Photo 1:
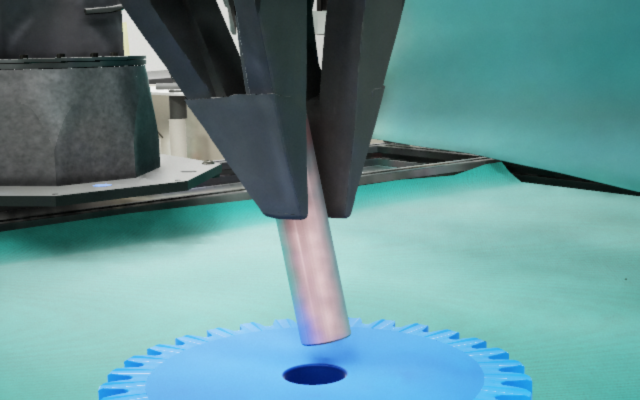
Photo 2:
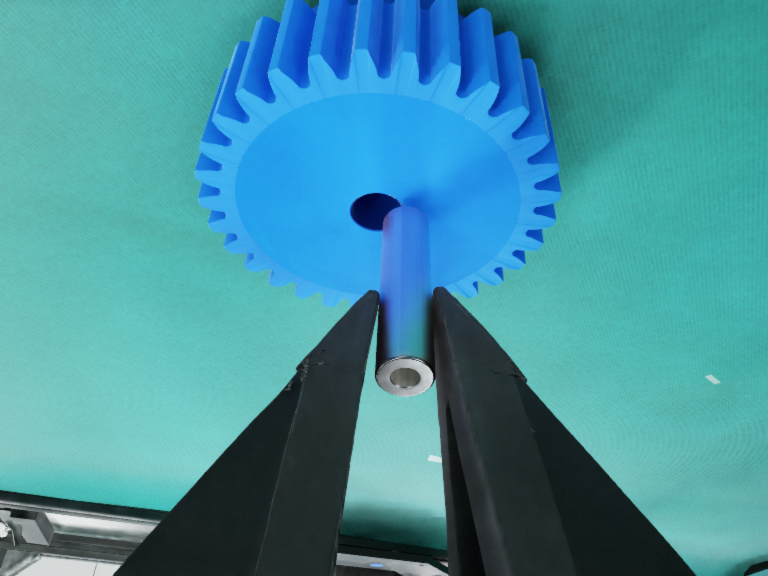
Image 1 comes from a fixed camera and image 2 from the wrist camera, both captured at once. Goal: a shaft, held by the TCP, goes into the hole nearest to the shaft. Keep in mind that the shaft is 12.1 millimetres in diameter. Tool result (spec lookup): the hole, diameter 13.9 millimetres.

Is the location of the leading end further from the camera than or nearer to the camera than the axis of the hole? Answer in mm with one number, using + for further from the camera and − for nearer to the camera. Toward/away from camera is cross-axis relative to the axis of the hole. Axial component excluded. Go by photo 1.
8

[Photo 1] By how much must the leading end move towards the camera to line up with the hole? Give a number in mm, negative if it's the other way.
8

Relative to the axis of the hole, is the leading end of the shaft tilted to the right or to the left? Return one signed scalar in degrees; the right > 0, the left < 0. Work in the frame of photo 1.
10

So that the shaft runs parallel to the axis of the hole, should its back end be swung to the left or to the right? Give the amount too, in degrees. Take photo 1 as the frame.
right, 10 deg

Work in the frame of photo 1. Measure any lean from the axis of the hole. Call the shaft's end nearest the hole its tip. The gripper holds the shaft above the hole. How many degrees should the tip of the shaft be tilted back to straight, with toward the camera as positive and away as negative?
-8°
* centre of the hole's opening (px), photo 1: x=314, y=373
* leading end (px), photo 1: x=326, y=339
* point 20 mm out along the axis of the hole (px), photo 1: x=312, y=288
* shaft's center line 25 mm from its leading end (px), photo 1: x=305, y=235
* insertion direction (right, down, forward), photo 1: [0.03, 0.99, 0.16]
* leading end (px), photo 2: x=405, y=224
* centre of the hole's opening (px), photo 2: x=377, y=213
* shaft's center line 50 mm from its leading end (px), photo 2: x=405, y=365
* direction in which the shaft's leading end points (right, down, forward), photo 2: [0.03, -0.65, 0.76]
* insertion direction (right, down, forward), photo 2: [0.04, -0.80, 0.60]
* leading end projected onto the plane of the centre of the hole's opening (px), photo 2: x=406, y=209
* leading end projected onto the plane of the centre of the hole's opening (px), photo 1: x=327, y=362

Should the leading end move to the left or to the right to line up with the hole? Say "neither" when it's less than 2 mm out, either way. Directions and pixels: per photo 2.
left

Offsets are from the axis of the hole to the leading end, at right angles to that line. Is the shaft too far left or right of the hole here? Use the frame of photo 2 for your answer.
right
